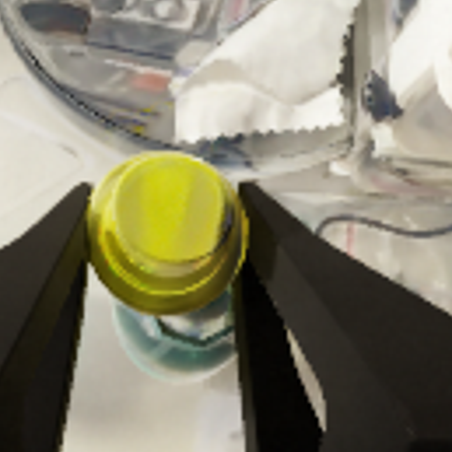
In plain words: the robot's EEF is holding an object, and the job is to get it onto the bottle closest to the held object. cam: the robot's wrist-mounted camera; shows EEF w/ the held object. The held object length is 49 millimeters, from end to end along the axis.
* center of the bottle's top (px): x=198, y=289
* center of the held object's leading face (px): x=161, y=243
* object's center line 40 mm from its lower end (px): x=170, y=217
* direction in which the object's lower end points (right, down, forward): [-0.04, 0.27, 0.96]
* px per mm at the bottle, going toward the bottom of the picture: 4.8
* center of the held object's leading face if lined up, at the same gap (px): x=202, y=284
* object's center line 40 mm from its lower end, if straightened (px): x=173, y=194
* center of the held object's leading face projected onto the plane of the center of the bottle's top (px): x=159, y=251
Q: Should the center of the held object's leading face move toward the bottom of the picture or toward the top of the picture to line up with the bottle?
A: down
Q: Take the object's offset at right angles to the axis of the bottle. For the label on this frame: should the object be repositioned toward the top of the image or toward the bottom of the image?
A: Bottom
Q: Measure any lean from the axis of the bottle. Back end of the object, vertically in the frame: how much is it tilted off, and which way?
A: 4.9°, down
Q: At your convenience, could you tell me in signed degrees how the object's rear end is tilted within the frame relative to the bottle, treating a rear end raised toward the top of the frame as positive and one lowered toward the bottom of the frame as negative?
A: -4.9°
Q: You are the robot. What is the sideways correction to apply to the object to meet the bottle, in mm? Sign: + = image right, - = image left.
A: +8.4 mm
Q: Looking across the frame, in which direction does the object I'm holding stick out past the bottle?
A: To the left.
